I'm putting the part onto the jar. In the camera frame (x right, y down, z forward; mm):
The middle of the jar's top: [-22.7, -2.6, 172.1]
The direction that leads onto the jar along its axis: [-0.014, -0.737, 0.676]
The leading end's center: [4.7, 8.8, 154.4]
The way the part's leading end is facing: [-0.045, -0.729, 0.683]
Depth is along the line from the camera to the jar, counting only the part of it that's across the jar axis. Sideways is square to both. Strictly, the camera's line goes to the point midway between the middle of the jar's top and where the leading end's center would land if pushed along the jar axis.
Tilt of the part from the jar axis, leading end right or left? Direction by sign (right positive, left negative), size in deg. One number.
-2
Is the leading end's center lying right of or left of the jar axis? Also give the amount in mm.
Right, 27 mm
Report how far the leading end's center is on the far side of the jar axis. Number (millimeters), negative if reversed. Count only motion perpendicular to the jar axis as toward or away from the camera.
-7
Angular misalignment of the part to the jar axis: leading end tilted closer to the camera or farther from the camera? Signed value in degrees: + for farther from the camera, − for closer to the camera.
1
